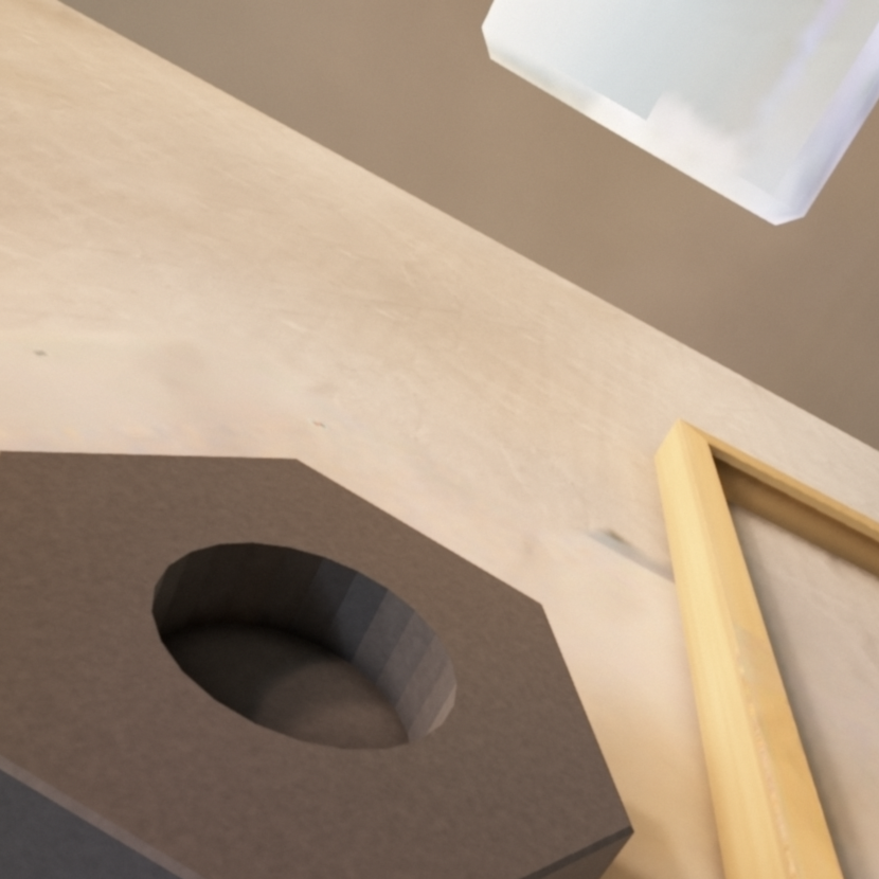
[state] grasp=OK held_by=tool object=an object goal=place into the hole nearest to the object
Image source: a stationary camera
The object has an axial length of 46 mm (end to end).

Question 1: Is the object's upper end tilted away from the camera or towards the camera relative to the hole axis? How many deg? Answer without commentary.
away, 2°
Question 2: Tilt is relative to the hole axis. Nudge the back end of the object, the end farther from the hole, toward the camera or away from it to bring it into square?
Toward the camera
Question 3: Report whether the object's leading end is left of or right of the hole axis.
right
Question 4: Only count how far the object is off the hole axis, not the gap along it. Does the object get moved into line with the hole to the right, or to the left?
left
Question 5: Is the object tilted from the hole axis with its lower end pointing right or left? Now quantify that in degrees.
left, 1°
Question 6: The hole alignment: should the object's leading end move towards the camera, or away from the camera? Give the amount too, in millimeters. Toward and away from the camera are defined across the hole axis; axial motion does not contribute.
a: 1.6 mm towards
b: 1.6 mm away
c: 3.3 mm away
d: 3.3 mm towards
c
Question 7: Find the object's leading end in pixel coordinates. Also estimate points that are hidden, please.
(636, 143)
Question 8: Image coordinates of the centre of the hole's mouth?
(313, 636)
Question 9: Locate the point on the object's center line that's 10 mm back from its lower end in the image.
(687, 48)
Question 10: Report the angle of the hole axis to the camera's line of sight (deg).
55°
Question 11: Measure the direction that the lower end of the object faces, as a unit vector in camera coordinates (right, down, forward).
[-0.47, 0.80, 0.37]
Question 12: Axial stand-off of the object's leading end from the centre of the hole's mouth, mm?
75.0 mm
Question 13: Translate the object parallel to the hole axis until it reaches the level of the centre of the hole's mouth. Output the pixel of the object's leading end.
(357, 673)
